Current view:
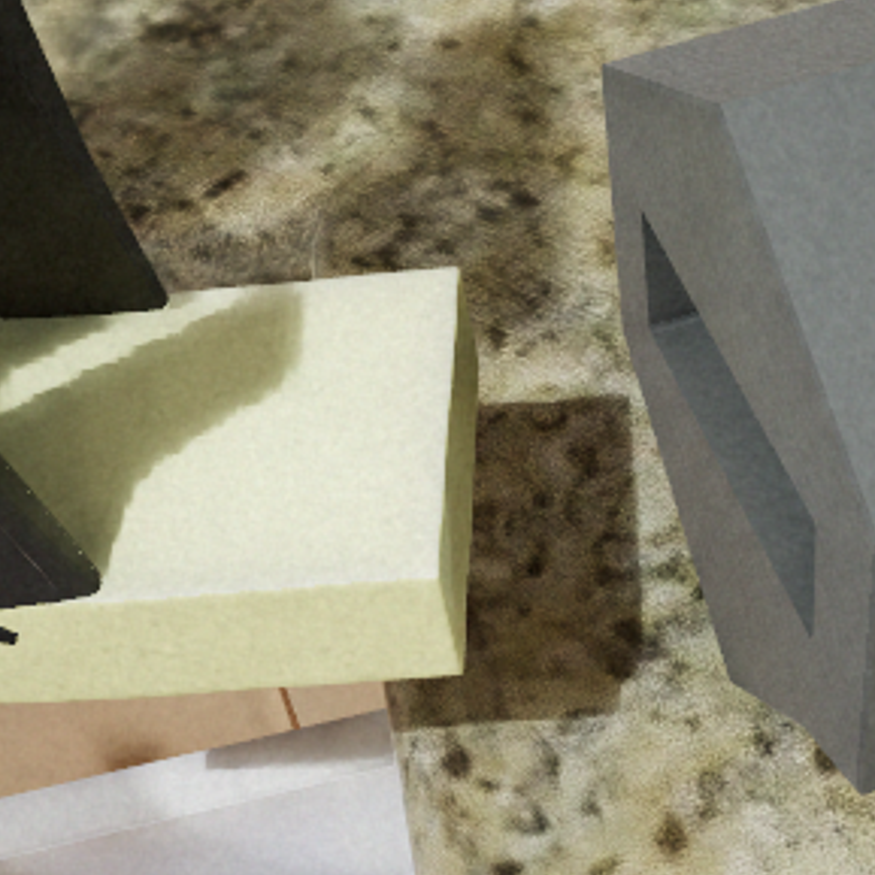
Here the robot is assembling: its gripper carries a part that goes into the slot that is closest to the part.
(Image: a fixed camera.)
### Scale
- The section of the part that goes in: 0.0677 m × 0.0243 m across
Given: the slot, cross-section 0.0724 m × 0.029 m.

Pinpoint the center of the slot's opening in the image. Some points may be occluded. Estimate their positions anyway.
(723, 416)
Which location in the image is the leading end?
(462, 460)
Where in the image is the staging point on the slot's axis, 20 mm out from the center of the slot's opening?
(605, 452)
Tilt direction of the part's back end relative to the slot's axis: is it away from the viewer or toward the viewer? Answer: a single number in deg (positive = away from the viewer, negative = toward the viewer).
14
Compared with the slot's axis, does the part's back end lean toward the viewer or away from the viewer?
away
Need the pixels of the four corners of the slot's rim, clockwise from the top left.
(641, 208), (816, 526), (812, 642), (649, 330)
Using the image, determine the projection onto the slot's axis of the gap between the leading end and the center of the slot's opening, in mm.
41
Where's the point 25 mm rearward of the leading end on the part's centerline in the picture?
(309, 471)
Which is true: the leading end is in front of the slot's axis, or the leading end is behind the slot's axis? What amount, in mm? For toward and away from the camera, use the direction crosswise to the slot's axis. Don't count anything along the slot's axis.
7 mm behind
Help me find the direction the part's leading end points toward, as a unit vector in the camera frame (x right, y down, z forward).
[0.99, -0.07, -0.08]
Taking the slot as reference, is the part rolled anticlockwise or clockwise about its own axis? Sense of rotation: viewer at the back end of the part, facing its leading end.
anticlockwise
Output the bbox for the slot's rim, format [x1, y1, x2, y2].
[641, 208, 816, 642]
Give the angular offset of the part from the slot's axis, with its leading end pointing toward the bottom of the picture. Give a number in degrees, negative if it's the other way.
13
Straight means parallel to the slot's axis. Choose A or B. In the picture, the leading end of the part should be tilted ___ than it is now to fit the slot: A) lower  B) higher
B
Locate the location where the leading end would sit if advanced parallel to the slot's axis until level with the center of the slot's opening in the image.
(703, 386)
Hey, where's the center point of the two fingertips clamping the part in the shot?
(148, 477)
